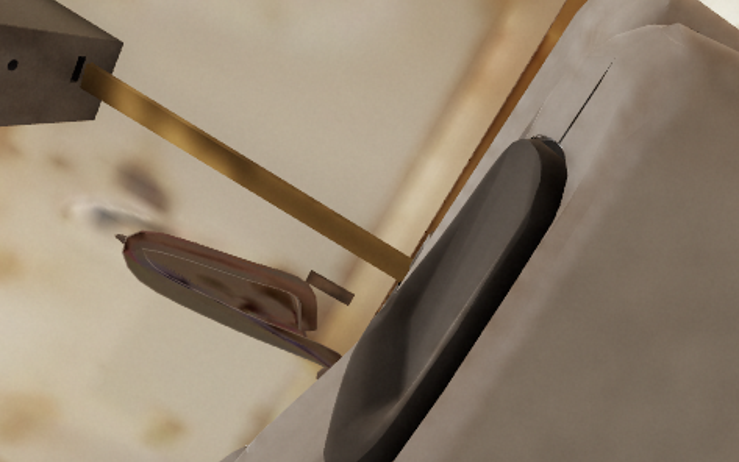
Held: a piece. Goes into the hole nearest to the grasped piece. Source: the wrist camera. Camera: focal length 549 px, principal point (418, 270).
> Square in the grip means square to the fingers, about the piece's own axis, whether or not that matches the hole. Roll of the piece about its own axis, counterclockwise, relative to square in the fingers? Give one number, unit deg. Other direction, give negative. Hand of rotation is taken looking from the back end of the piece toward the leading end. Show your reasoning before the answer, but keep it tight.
Across its leading end, its midline runs from (83, 87) to (89, 63)
Square in the fingers, that would run from (82, 87) to (90, 63)
So it's rolled about 2° counterclockwise
Answer: 2
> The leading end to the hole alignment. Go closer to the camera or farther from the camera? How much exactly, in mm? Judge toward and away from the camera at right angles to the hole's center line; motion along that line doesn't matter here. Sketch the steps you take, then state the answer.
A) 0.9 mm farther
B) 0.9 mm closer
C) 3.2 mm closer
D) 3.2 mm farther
Leading end at (86, 75), hole at (78, 69)
Gap along the axis ≈ 5.1 mm
Pushed straight in, it lands at (72, 67)
Its miss has a component of 5.9 px closer to the camera
Scale that way ≈ 1.85 px/mm
Offset = 5.9 / 1.85 = 3.2 mm
Answer: D
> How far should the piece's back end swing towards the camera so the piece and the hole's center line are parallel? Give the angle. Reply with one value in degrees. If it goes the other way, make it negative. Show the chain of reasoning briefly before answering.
If it were straight, the piece would be seen about 60° from end-on
It's seen about 60° from end-on
Its back end leans 60 - 60 = 0°
Answer: 0
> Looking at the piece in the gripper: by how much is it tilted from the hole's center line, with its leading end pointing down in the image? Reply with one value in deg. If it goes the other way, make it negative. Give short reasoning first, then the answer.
Leading end at (86, 75)
50 mm back along its center line: (215, 154)
If it were straight, that would be at (216, 154)
The difference has a component of 0.7 px down in the image
At about 2.88 px/mm, that's 0.7 / 2.88 = 0.2 mm
Its back end leans asin(0.2 / 50) = 0° that way
Answer: 0
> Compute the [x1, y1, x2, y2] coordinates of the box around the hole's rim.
[69, 56, 86, 82]
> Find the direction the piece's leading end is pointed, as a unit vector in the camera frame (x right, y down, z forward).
[-0.85, -0.52, -0.08]
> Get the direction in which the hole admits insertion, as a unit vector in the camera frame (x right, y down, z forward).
[-0.85, -0.52, -0.09]
